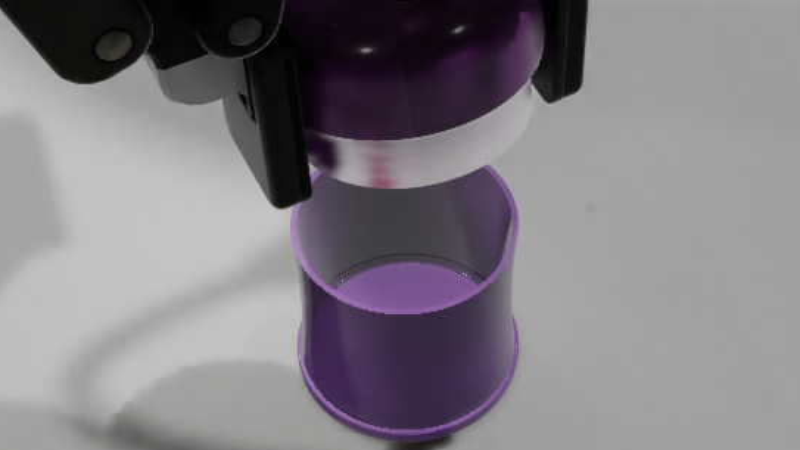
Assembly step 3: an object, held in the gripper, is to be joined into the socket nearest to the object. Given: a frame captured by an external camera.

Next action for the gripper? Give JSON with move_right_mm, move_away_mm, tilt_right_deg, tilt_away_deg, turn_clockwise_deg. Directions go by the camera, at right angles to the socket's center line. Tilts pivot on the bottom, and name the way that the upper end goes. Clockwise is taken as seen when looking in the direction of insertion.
{"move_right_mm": -1.9, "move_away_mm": 11.1, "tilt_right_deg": 7, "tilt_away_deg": -11, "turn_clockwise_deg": 0}

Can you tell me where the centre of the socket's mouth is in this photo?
(404, 221)

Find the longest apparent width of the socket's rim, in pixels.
216 px

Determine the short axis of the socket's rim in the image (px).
167 px

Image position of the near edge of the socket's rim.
(406, 309)

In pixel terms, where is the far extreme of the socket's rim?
(402, 140)

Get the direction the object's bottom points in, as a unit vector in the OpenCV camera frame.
[0.12, 0.74, 0.67]

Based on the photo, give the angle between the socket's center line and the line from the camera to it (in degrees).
39°

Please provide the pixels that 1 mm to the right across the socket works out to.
5.3

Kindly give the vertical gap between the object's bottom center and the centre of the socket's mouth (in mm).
42.6 mm

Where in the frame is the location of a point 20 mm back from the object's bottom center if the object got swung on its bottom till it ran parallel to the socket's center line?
(410, 23)

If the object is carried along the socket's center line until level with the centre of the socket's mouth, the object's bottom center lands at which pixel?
(415, 268)

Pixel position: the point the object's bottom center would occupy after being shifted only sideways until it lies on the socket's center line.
(399, 63)
